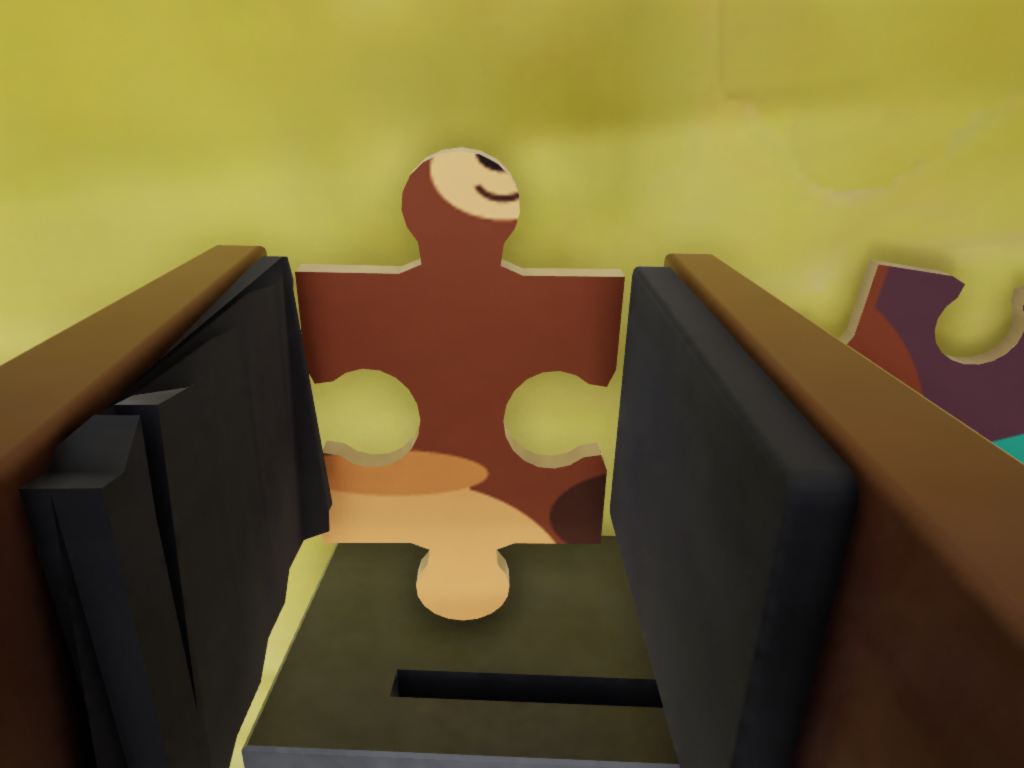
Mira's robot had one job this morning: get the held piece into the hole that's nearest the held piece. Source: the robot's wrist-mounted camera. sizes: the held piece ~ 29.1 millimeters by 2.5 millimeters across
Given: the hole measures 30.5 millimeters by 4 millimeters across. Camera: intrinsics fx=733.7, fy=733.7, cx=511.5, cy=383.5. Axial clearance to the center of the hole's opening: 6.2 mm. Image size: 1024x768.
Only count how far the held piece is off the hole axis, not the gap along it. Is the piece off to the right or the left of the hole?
It's off to the left.
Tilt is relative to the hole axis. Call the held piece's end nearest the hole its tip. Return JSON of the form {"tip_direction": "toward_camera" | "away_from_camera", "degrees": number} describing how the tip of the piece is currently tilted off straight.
{"tip_direction": "away_from_camera", "degrees": 2}
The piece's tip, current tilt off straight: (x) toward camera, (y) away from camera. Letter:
y
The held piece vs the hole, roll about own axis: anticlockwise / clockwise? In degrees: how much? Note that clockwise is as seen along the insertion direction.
4° anticlockwise
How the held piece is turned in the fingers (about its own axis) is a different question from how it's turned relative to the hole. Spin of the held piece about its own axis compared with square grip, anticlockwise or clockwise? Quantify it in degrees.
1° clockwise
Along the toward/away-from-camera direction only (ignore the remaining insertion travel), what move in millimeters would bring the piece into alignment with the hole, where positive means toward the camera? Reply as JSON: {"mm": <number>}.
{"mm": 5}
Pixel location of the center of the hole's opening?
[531, 688]
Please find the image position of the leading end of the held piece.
[463, 612]
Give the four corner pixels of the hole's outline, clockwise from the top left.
[396, 669], [669, 680], [674, 708], [389, 696]
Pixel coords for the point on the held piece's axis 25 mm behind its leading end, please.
[462, 414]
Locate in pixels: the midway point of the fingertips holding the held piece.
[467, 396]
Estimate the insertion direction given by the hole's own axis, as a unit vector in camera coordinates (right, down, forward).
[-0.01, 0.92, 0.39]
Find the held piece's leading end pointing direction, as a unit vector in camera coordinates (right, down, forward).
[-0.02, 0.91, 0.42]
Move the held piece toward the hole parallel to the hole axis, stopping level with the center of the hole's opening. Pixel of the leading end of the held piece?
[464, 655]
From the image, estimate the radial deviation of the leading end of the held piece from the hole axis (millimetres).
9
